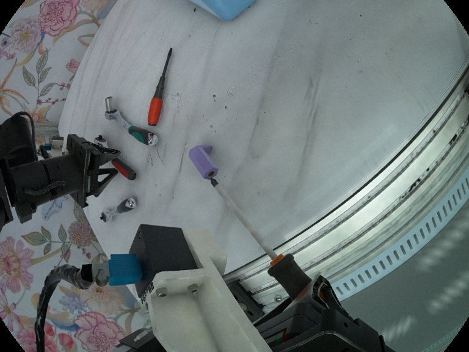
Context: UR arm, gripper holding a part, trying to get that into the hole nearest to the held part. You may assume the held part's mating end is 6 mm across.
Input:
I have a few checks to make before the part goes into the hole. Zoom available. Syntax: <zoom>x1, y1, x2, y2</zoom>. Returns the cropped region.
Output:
<zoom>170, 120, 270, 220</zoom>
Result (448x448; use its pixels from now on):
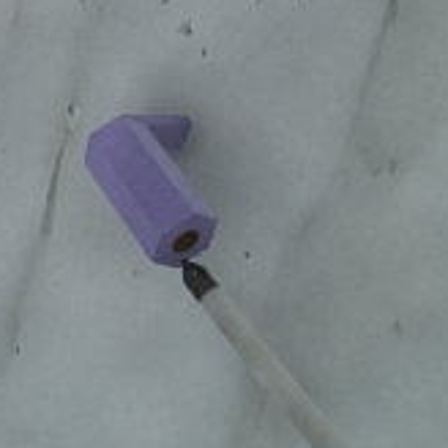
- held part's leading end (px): (182, 260)
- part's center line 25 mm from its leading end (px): (244, 338)
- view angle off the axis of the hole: 57 deg
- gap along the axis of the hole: 1.6 mm
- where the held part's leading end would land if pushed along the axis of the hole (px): (179, 255)
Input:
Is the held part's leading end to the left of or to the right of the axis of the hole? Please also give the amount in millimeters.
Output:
3.1 mm left
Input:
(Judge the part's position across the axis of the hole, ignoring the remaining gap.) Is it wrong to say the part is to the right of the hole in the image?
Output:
Yes
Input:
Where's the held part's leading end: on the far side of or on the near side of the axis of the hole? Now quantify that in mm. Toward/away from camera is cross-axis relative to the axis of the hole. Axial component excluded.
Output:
3.3 mm to the far side
